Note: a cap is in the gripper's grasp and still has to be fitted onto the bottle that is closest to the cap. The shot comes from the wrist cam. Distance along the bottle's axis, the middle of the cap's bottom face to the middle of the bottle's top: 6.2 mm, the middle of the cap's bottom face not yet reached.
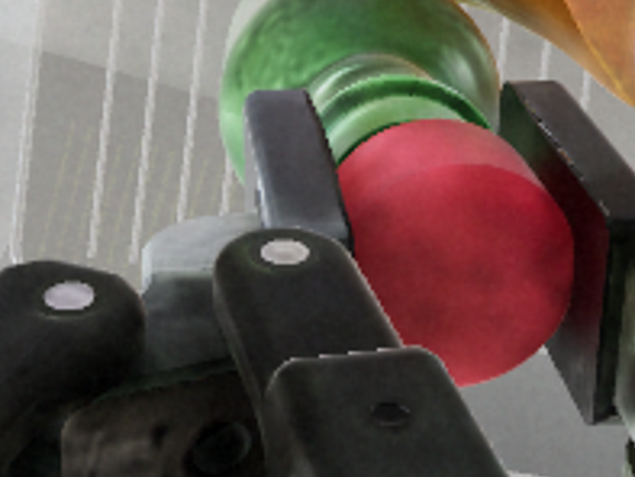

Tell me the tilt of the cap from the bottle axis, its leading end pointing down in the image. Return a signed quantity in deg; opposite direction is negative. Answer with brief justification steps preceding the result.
Leading end at (427, 224)
10 mm back along its center line: (450, 266)
If it were straight, that would be at (439, 245)
The difference has a component of 21.3 px down in the image
At about 10.0 px/mm, that's 21.3 / 10.0 = 2.1 mm
Its rear end leans asin(2.1 / 10) = 12° that way, so its leading end points up in the image
Answer: -12
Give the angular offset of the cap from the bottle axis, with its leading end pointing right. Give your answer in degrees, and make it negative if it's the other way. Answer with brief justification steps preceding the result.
Leading end at (427, 224)
10 mm back along its center line: (450, 266)
If it were straight, that would be at (439, 245)
The difference has a component of 12.0 px right
At about 10.22 px/mm, that's 12.0 / 10.22 = 1.2 mm
Its rear end leans asin(1.2 / 10) = 7° that way, so its leading end points left
Answer: -7
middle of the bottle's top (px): (417, 215)
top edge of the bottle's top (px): (418, 118)
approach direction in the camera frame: [0.05, -0.07, 1.00]
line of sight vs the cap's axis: 28°
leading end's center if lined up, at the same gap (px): (424, 227)
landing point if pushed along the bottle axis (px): (420, 212)
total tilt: 14°
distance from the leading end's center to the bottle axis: 0.5 mm
